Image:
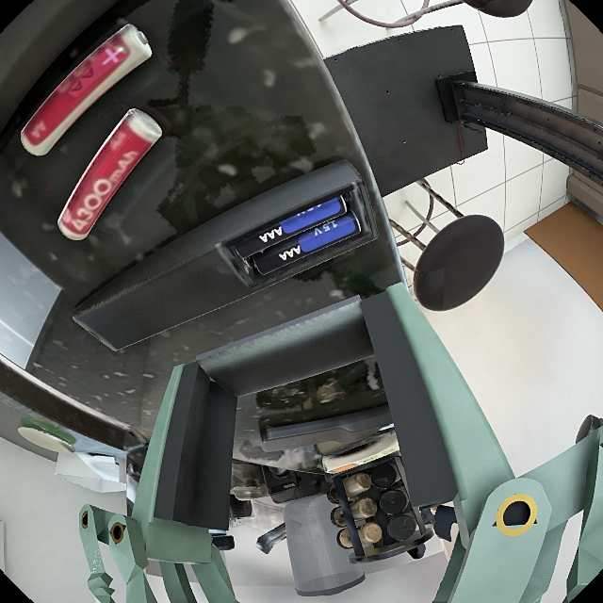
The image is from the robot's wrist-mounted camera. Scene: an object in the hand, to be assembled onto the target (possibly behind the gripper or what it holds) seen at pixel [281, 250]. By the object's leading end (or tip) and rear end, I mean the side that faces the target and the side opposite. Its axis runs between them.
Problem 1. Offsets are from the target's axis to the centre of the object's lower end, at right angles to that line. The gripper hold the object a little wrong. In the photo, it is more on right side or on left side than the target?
Left side
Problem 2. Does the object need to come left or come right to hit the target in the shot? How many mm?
Right, 6.4 mm
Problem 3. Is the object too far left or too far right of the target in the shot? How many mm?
Left, 6.4 mm
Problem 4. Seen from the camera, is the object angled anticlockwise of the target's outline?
Yes
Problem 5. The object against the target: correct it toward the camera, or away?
toward the camera
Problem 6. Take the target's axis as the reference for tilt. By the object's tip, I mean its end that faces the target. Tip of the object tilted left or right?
Right
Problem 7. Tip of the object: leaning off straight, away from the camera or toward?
Away
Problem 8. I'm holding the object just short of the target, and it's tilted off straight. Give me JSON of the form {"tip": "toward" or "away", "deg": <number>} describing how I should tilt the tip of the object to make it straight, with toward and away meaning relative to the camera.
{"tip": "toward", "deg": 6}
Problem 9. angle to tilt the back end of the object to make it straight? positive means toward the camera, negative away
-6°
